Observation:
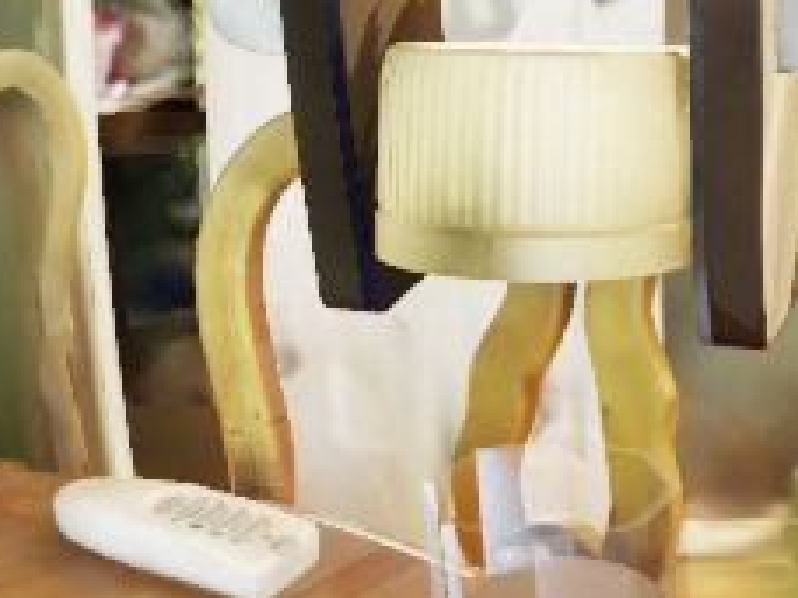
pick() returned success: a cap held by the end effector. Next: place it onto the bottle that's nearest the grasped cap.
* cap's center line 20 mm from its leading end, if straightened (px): [538, 47]
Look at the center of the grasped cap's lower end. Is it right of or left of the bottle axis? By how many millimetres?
left, 0.1 mm
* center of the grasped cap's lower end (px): [541, 249]
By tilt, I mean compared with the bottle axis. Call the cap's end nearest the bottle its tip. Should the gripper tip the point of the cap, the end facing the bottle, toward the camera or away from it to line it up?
Away from it
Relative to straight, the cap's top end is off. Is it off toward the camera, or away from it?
away
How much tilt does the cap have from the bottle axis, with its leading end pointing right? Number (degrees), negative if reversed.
-1
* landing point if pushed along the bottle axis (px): [550, 485]
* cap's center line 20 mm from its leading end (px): [544, 47]
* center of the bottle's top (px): [551, 485]
